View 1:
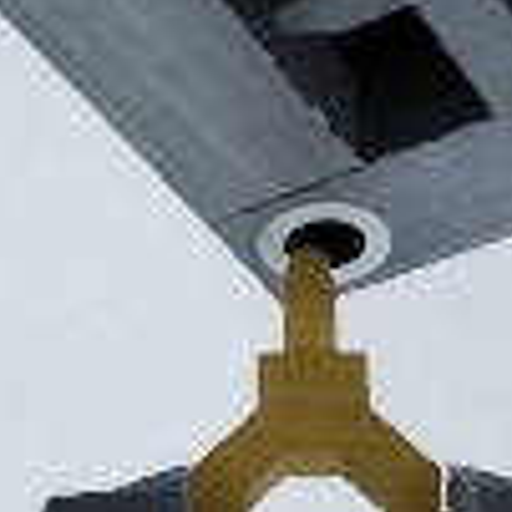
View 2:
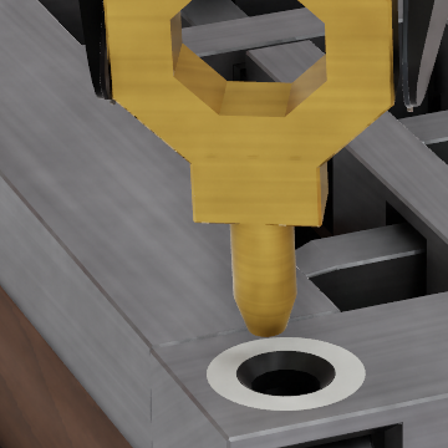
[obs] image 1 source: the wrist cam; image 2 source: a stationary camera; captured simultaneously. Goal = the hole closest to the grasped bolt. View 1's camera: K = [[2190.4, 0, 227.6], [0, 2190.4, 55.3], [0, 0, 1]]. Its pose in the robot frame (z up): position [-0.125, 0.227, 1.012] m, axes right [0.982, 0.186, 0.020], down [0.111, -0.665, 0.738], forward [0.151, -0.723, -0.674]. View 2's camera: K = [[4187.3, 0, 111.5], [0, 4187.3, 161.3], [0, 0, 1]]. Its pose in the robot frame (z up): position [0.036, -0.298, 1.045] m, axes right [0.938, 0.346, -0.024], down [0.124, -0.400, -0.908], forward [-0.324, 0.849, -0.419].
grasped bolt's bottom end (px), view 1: (307, 253)
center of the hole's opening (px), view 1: (324, 244)
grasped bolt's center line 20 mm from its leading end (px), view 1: (312, 417)
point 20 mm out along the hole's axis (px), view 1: (334, 392)
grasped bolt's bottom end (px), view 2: (266, 328)
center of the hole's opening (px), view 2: (285, 373)
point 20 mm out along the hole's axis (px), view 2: (284, 181)
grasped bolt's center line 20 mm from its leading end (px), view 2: (258, 149)
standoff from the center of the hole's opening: 3.3 mm
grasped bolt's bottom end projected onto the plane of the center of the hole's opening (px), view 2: (267, 359)
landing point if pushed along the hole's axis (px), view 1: (306, 230)
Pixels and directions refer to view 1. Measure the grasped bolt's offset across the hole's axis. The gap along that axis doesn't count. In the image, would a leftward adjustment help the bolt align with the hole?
No
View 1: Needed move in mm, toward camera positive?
-2.8 mm
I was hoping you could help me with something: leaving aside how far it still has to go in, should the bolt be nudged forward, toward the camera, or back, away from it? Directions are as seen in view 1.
back
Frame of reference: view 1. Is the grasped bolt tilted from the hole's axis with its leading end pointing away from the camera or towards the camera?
towards
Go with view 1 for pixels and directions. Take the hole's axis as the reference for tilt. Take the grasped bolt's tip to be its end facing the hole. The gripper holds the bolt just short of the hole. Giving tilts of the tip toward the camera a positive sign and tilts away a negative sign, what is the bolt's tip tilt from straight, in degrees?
+8°
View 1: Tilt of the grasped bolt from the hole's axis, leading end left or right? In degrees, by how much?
1° right
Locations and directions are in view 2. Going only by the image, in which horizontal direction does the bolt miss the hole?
Leftward
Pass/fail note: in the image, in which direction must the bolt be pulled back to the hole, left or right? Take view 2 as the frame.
Right
